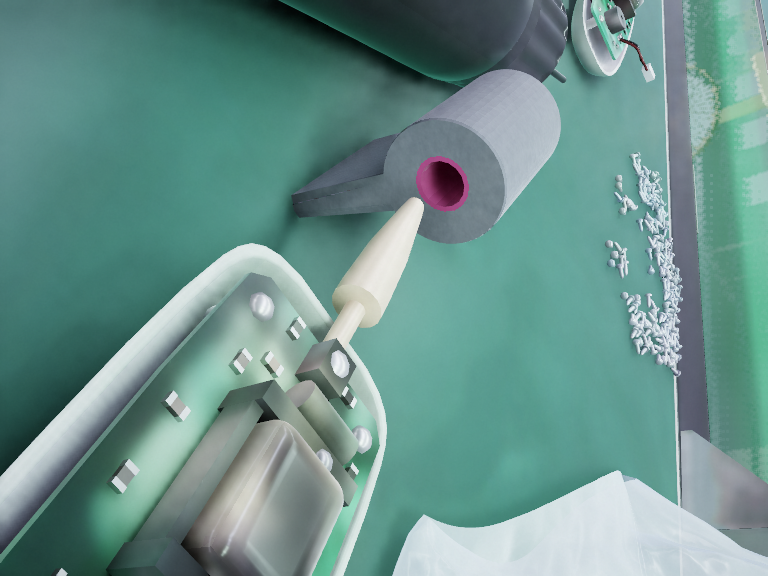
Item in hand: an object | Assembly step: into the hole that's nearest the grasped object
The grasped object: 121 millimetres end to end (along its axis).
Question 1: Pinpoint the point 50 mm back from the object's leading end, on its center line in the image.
(264, 465)

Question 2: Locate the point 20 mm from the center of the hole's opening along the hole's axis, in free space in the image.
(387, 234)

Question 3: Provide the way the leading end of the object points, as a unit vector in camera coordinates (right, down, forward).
[0.32, -0.59, 0.74]

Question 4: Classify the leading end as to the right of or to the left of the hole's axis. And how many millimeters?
left, 0.4 mm

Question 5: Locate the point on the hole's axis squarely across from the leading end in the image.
(418, 206)

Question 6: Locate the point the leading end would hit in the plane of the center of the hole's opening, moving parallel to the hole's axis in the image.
(439, 183)

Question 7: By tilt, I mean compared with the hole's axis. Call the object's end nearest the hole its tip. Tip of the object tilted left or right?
Left

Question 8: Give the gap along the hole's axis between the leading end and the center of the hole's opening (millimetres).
9.5 mm

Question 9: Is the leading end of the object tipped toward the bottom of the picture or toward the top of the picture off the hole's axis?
up

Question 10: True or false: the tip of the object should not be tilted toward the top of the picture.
True

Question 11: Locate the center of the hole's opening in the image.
(442, 184)

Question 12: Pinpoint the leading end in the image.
(415, 205)

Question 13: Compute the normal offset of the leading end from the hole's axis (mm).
0.4 mm
